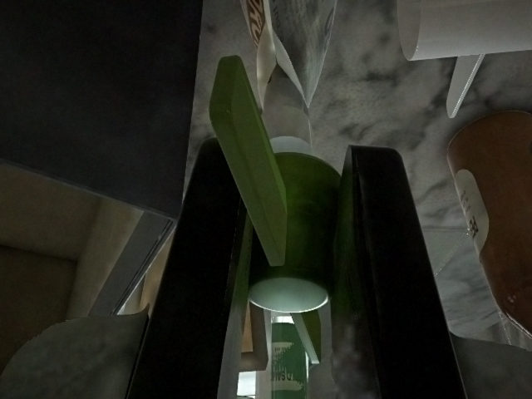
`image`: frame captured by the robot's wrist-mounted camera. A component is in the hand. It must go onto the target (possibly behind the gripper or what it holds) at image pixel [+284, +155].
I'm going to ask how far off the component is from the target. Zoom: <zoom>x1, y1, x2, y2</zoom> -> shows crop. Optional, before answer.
<zoom>170, 80, 440, 350</zoom>
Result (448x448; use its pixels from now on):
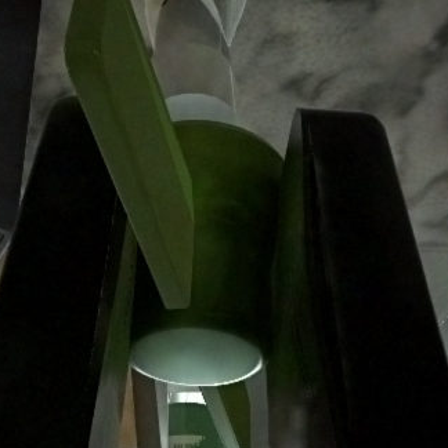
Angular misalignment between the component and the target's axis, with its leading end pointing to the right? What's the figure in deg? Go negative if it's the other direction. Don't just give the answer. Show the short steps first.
Leading end at [198, 168]
20 mm back along its center line: [191, 353]
If it were straight, that would be at [208, 357]
The difference has a component of 17.0 px to the left
At about 12.05 px/mm, that's 17.0 / 12.05 = 1.4 mm
Its back end leans asin(1.4 / 20) = 4° that way, so its leading end points to the right
Answer: +4
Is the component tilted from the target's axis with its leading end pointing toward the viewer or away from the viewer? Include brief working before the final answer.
If it were straight, the component would be seen about 52° from end-on
It's seen about 50° from end-on
Its back end leans 52 - 50 = 2° toward the viewer, so its leading end points away from the viewer
Answer: Away
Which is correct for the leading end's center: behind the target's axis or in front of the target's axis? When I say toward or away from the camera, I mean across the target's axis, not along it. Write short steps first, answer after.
Leading end at [198, 168], target at [190, 125]
Gap along the axis ≈ 7.4 mm
Pushed straight on, it lands at [196, 112]
Its miss has a component of 12.9 px toward the viewer
Scale that way ≈ 6.28 px/mm
Offset = 12.9 / 6.28 = 2.1 mm
Answer: In front
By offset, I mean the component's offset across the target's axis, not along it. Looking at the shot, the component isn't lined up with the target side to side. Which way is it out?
Right
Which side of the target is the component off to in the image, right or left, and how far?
Right, 0.7 mm
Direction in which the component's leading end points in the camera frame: [0.06, -0.79, 0.61]
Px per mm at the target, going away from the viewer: 6.1
